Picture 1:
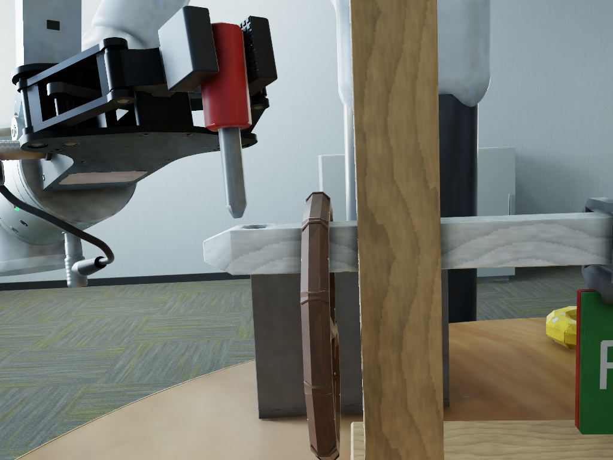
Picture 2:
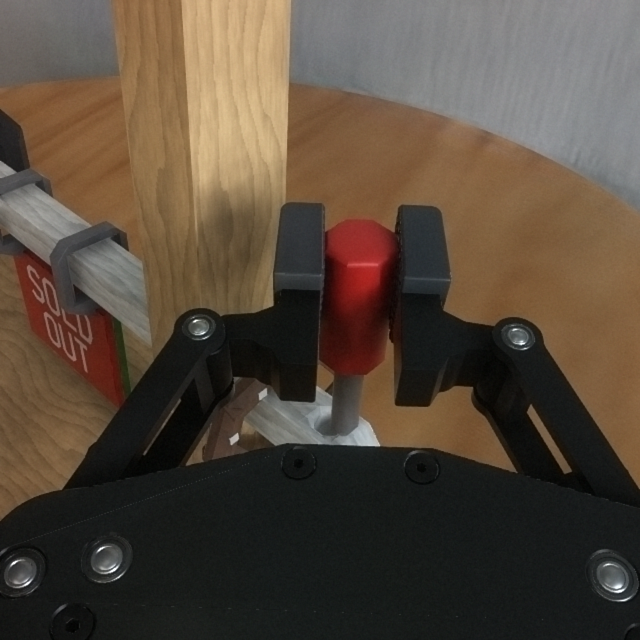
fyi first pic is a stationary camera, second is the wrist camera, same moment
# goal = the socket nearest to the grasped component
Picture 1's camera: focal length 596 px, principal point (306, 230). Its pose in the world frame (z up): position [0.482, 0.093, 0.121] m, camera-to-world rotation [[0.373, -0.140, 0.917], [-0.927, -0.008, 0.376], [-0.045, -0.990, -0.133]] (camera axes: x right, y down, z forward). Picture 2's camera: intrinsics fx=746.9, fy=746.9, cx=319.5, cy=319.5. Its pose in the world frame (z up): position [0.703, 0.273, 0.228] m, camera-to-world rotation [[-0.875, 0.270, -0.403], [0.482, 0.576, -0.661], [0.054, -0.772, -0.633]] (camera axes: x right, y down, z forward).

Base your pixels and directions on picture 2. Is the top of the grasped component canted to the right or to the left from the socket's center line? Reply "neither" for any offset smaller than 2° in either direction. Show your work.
Leading end at (343, 432)
50 mm back along its center line: (358, 265)
If it were straight, that would be at (363, 247)
The difference has a component of 3.3 px to the left
At about 5.54 px/mm, that's 3.3 / 5.54 = 0.6 mm
Its top leans asin(0.6 / 50) = 1° that way, so its leading end points to the right
=> neither
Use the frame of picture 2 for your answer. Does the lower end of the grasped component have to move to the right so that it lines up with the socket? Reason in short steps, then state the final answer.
Leading end at (343, 432), socket at (328, 420)
Gap along the axis ≈ 2.5 mm
Pushed straight in, it lands at (342, 439)
Its miss has a component of 15.6 px to the right
Scale that way ≈ 4.34 px/mm
Offset = 15.6 / 4.34 = 3.6 mm
=> No
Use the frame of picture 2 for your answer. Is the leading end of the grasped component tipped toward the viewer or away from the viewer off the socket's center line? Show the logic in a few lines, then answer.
If it were straight, the grasped component would be seen about 42° from end-on
It's seen about 36° from end-on
Its top leans 42 - 36 = 6° toward the viewer, so its leading end points away from the viewer
=> Away
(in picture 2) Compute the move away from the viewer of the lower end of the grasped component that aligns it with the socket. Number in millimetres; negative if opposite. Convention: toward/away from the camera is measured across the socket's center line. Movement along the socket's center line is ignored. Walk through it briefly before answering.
Picture 2: leading end at (343, 432), socket at (328, 420)
Picture 1: leading end at (237, 218), socket at (257, 226)
Let g be the gap along the axis, d the offset away from picture 2's camera, and s the offset to the right in picture 2
s ≈ 3.6 mm
In picture 2 it looks -2.3 mm out along the axis: 0.68 g + 0.73 d - 0.01 s = -2.3
In picture 1 it looks 2.8 mm out along the axis: 0.99 g - 0.11 d - 0.06 s = 2.8
Solving: g = 2.4 mm, d = -5.4 mm
=> 5.4
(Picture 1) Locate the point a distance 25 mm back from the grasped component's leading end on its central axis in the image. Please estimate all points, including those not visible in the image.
(229, 134)
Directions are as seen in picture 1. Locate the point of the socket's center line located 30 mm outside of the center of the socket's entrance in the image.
(252, 123)
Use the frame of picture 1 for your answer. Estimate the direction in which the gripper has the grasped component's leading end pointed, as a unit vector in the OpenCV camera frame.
[0.09, 0.99, 0.04]
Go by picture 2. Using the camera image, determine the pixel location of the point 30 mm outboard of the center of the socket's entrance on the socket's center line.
(337, 321)
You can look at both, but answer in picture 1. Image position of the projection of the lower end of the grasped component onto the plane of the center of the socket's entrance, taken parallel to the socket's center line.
(238, 226)
